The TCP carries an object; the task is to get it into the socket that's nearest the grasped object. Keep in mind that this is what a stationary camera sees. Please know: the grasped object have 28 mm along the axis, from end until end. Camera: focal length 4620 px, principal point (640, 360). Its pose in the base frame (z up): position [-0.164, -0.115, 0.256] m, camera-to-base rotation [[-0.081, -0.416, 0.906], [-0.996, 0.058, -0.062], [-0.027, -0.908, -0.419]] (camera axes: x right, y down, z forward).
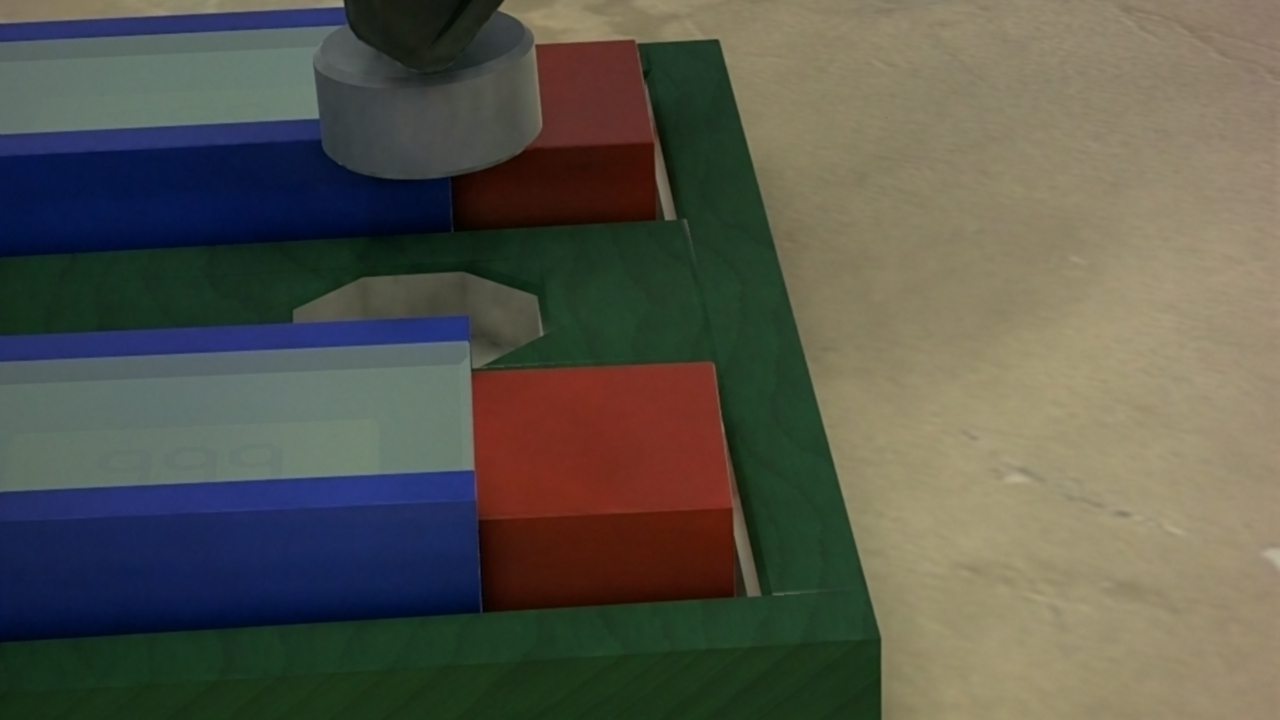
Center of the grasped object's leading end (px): (433, 140)
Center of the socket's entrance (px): (416, 316)
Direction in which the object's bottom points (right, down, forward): [0.08, 0.91, 0.41]
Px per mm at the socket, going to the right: 8.5
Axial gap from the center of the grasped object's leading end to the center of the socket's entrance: 18 mm
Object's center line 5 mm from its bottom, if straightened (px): (431, 100)
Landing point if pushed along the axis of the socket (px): (439, 281)
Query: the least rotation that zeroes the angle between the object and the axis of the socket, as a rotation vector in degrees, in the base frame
[3, -1, 0]
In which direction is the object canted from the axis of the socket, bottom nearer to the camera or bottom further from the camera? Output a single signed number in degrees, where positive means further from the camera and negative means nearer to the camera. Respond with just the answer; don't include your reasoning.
-1
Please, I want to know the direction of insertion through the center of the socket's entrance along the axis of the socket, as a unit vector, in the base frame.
[0.00, 0.00, -1.00]
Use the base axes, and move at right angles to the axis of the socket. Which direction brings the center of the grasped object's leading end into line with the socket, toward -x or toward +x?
-x
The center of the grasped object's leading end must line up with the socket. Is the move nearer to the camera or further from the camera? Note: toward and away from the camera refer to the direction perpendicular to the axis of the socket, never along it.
Nearer
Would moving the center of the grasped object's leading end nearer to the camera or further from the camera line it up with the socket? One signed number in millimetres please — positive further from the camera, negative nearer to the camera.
-10
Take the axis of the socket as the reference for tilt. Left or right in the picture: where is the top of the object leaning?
Left
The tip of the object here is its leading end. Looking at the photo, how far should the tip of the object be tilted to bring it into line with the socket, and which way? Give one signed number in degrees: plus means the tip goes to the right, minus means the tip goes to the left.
-3°
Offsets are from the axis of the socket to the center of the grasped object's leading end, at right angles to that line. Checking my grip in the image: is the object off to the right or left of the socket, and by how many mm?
Right, 3 mm
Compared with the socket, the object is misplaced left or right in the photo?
Right
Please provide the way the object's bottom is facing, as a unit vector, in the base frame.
[-0.02, -0.05, -1.00]
